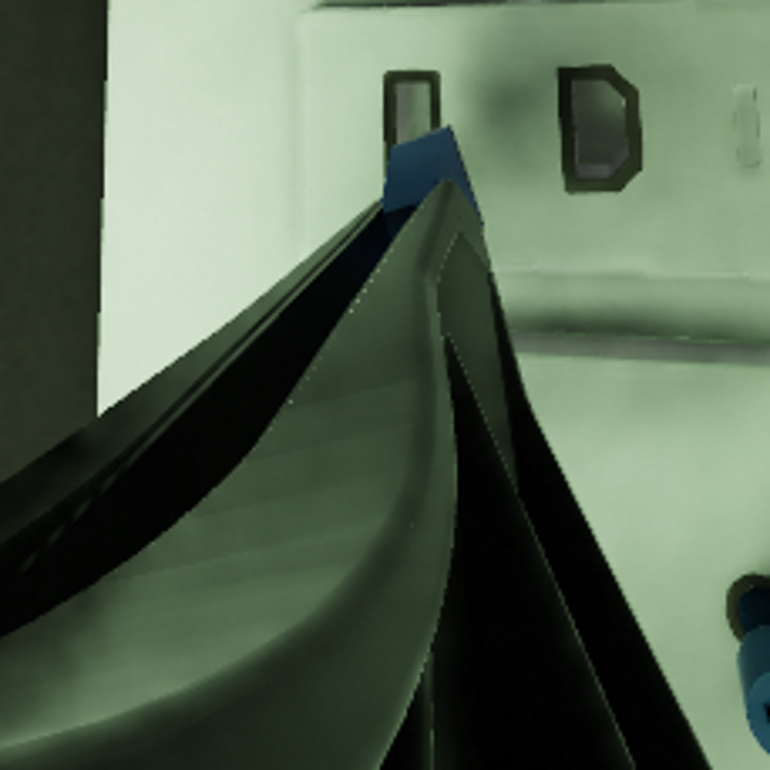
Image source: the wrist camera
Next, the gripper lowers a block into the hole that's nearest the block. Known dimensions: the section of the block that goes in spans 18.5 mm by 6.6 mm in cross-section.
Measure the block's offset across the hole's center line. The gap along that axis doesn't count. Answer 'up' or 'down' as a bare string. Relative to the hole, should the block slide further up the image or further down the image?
up

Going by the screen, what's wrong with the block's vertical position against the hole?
It's low

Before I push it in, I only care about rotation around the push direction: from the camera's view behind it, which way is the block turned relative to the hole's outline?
Counterclockwise

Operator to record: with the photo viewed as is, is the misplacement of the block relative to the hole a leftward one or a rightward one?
Rightward

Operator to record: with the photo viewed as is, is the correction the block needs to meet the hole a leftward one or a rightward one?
Leftward
